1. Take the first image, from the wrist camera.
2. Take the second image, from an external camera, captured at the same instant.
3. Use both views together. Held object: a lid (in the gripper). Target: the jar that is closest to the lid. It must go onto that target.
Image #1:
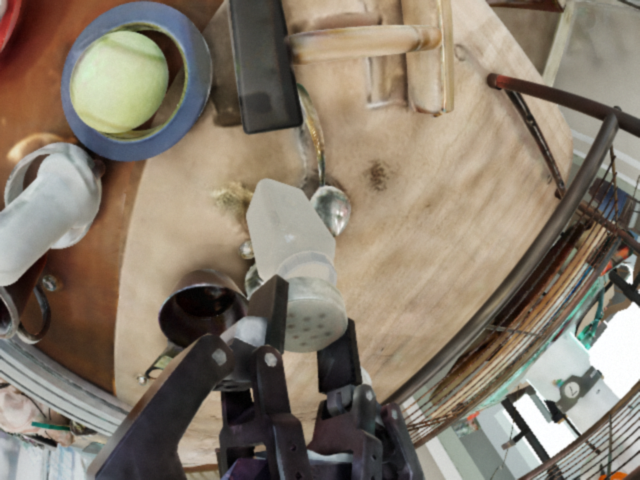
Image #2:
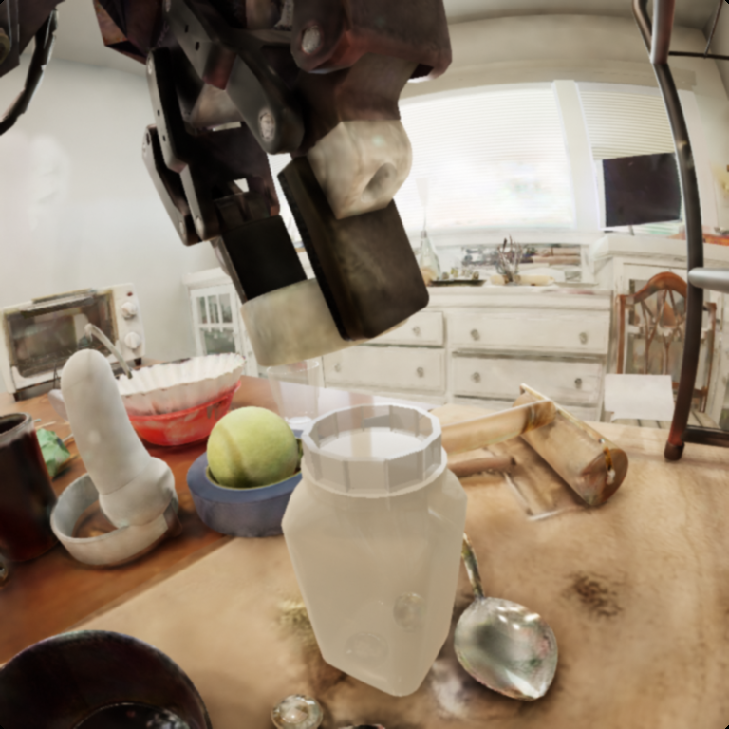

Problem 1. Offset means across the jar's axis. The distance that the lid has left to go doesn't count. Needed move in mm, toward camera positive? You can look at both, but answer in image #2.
9 mm
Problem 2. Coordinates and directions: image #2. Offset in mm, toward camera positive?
-9 mm
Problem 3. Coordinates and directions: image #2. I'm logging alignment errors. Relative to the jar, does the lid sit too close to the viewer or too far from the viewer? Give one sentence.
It sits too far from the viewer.
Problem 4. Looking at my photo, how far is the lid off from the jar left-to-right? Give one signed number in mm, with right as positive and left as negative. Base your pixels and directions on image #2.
-8 mm
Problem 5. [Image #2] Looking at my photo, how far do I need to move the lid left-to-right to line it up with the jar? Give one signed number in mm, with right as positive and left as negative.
+8 mm
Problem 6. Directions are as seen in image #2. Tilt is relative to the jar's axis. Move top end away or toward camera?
toward
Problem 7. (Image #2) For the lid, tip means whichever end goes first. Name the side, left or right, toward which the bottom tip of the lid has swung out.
right
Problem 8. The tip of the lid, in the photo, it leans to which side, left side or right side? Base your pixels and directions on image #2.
right
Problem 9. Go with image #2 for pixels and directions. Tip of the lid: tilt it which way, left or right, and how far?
12° to the left
